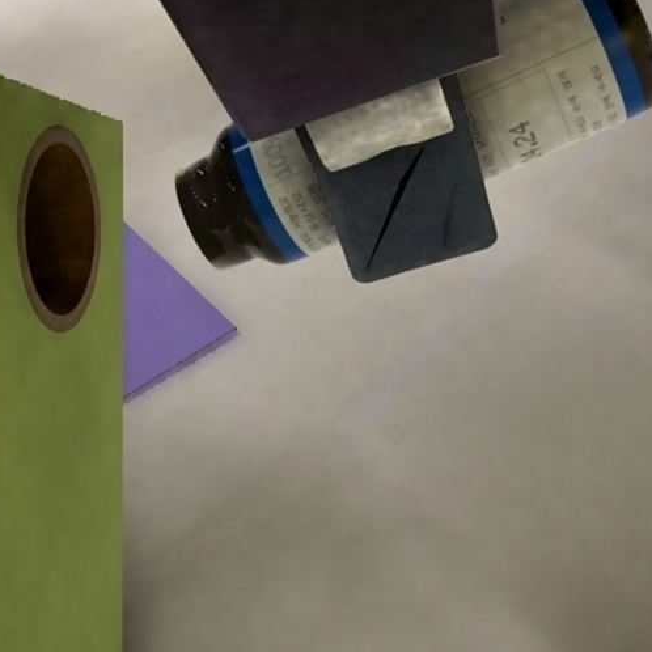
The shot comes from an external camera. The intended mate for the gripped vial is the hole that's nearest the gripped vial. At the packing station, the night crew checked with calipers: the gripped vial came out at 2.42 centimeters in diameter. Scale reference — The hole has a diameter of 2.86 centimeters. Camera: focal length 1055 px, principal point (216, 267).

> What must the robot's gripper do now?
Swing the gripped vial's back end 23 deg toward the bottom of the picture and 2 deg to the far side, pivoting on its leading end. Then guide it straight in.
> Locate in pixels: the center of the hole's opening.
(62, 229)
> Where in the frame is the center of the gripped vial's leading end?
(203, 219)
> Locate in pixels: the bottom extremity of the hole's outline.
(64, 315)
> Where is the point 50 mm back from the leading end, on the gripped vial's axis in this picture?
(499, 85)
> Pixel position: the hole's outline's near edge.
(25, 229)
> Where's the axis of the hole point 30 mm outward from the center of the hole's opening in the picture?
(238, 227)
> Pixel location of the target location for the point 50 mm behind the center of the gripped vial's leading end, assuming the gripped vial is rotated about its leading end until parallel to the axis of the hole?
(527, 216)
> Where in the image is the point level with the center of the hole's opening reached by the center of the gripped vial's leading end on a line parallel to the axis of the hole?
(65, 221)
